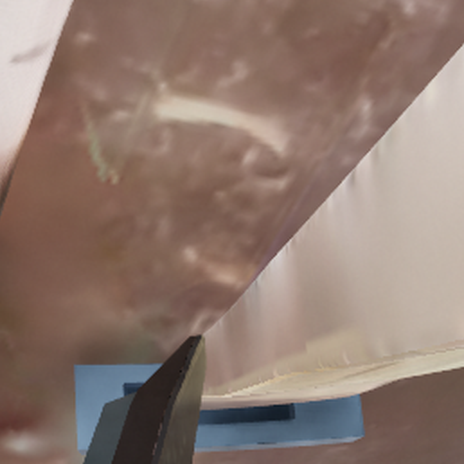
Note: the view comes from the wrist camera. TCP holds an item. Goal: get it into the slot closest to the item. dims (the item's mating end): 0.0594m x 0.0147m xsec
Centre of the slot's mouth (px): [209, 402]
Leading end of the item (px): [265, 386]
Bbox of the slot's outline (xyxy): [122, 376, 295, 427]
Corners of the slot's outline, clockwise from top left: [122, 382], [291, 376], [295, 420], [125, 427]
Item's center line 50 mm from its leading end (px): [287, 379]
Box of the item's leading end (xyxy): [179, 358, 349, 411]
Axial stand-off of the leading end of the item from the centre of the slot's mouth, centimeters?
Can't tell exactly from nearly end-on: roughly 0 to 1.8 cm. A side view would settle it.
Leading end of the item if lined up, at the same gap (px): [211, 398]
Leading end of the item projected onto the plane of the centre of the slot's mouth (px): [261, 390]
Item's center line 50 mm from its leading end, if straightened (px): [284, 362]
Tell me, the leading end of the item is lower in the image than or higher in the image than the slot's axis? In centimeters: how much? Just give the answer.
Higher, 0.6 cm
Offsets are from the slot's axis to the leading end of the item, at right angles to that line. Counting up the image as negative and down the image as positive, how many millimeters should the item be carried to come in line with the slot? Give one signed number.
+6 mm
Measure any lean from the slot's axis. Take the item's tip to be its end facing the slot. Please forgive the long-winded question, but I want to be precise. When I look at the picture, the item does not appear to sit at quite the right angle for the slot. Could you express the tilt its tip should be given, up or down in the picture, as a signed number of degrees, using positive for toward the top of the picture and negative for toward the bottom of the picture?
-6°
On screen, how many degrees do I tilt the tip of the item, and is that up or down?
6°, down
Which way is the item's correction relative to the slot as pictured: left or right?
Left
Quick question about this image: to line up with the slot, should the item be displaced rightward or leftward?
It should be displaced leftward.
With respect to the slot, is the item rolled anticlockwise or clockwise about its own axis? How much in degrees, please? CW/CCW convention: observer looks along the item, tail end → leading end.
Anticlockwise, 2 degrees
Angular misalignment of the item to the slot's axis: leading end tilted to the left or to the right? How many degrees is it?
Left, 1 degree
